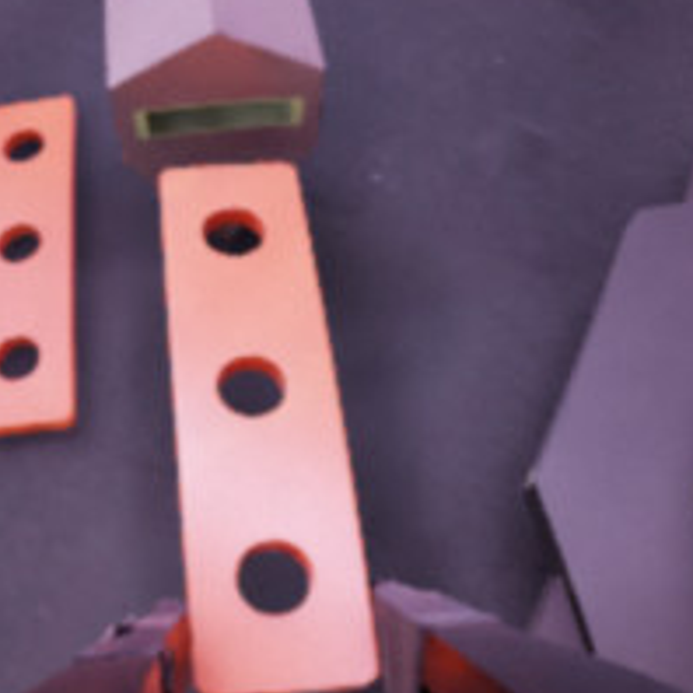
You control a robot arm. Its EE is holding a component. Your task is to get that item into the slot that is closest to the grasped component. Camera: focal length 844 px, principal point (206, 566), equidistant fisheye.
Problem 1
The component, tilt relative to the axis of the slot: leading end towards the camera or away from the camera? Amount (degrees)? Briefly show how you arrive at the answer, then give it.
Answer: If it were straight, the component would be seen about 51° from end-on
It's seen about 48° from end-on
Its tail end leans 51 - 48 = 3° towards the camera, so its leading end points away from the camera
So: away, 3 deg
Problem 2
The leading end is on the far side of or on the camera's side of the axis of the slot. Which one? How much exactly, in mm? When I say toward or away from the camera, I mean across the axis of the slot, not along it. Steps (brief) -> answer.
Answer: Leading end at (226, 173), slot at (219, 116)
Gap along the axis ≈ 13.3 mm
Pushed straight in, it lands at (220, 128)
Its miss has a component of 11.9 px away from the camera
Scale that way ≈ 2.93 px/mm
Offset = 11.9 / 2.93 = 4.1 mm
So: far side, 4.1 mm
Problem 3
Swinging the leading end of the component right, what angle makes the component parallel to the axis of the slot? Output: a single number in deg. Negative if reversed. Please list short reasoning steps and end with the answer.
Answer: Leading end at (226, 173)
50 mm back along its center line: (251, 371)
If it were straight, that would be at (252, 378)
The difference has a component of 0.1 px left
At about 5.34 px/mm, that's 0.1 / 5.34 = 0.0 mm
Its tail end leans asin(0.0 / 50) = 0° that way
So: 0
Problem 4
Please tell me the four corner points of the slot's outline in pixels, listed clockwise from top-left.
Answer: (145, 112), (291, 99), (290, 123), (149, 135)
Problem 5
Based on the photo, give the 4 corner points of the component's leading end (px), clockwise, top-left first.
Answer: (160, 168), (292, 161), (290, 178), (162, 186)
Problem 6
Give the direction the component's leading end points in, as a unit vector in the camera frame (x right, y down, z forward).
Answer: [-0.08, -0.96, 0.27]
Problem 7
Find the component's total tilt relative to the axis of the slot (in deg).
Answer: 4 deg
